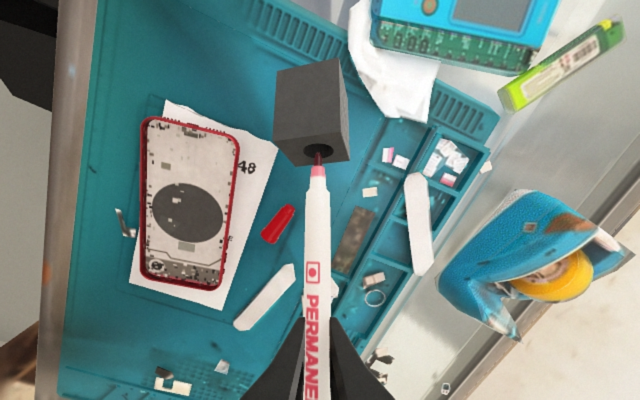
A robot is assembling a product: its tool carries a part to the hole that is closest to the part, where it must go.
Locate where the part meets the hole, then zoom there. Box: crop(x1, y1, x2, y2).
crop(230, 120, 350, 240)
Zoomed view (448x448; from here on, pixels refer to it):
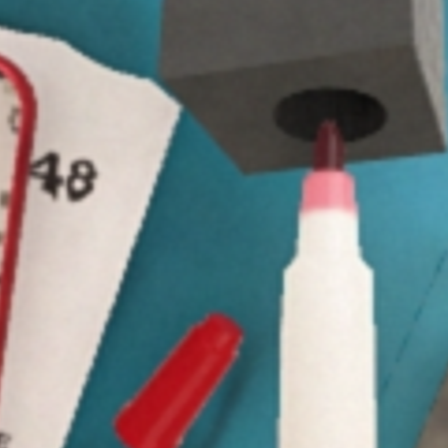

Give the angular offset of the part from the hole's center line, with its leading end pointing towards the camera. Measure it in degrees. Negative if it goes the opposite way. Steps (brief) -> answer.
If it were straight, the part would be seen about 62° from end-on
It's seen about 66° from end-on
Its tail end leans 66 - 62 = 4° farther from the camera, so its leading end points closer to the camera
Answer: 4

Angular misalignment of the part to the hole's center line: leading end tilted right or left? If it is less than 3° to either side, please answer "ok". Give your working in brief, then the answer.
Leading end at (329, 121)
30 mm back along its center line: (327, 335)
If it were straight, that would be at (328, 332)
The difference has a component of 0.5 px left
At about 7.73 px/mm, that's 0.5 / 7.73 = 0.1 mm
Its tail end leans asin(0.1 / 30) = 0° that way
Answer: ok

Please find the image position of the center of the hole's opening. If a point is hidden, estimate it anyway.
(330, 117)

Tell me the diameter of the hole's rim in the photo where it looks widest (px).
116 px

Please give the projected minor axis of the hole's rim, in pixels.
56 px

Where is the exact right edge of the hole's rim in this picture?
(387, 117)

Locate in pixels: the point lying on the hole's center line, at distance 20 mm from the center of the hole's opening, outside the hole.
(329, 253)

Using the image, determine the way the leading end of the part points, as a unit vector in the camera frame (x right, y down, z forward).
[0.00, -0.98, 0.22]

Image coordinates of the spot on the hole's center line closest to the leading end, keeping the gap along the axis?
(329, 122)

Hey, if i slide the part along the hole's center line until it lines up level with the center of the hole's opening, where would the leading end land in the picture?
(329, 116)
